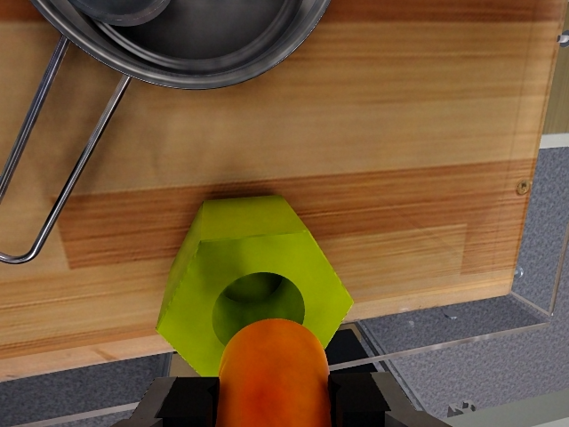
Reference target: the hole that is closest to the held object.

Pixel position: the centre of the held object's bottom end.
x=275, y=368
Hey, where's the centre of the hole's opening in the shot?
x=260, y=316
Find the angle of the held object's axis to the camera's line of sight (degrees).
35.6
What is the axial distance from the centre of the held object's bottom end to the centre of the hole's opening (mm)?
18.8
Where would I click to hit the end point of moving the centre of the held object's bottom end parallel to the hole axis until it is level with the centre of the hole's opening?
x=265, y=327
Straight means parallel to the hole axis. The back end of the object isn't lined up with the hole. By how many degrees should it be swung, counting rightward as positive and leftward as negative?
+8.1°
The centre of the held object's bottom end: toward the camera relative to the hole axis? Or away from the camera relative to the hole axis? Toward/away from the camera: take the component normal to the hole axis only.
Away
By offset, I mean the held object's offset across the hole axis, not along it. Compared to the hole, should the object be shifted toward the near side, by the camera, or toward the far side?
Toward the near side, 5.0 mm.
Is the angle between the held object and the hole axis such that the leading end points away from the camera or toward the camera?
Away
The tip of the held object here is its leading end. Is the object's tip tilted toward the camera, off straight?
No.
